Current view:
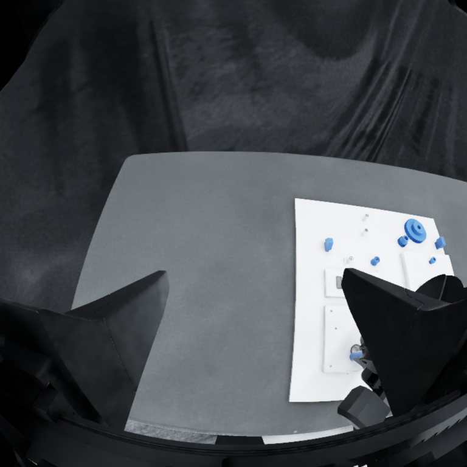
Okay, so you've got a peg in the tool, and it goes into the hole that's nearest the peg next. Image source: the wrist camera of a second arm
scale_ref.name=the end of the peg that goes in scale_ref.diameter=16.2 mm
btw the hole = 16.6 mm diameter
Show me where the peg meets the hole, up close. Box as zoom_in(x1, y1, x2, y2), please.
zoom_in(300, 310, 400, 410)
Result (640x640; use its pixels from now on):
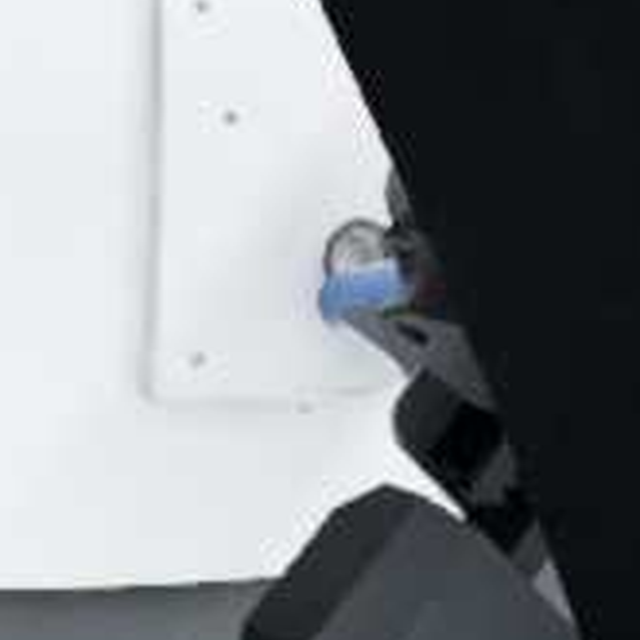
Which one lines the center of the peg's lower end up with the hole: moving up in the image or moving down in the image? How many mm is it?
up, 9.2 mm
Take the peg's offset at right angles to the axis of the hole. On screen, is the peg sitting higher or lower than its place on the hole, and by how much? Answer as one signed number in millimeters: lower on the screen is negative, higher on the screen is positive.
-9.2 mm
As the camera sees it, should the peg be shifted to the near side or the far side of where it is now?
the far side
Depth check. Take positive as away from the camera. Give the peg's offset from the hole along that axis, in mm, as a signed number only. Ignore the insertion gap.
-6.6
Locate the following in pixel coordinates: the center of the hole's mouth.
x=361, y=260
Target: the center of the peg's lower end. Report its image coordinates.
x=345, y=299
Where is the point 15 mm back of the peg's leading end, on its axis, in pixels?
x=371, y=295
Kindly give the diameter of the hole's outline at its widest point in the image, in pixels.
65 px
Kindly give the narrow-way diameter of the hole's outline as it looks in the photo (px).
56 px
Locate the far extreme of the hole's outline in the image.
x=389, y=254
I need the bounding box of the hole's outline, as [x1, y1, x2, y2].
[332, 228, 389, 293]
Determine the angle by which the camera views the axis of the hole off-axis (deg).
27°
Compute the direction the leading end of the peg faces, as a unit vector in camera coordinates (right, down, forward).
[0.03, 0.52, 0.85]
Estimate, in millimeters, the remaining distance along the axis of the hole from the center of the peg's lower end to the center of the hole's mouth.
1.6 mm
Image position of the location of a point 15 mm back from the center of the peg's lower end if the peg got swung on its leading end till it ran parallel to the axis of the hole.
x=372, y=294
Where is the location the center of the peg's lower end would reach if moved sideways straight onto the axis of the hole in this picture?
x=363, y=259
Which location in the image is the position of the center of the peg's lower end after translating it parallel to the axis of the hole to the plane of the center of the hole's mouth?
x=342, y=300
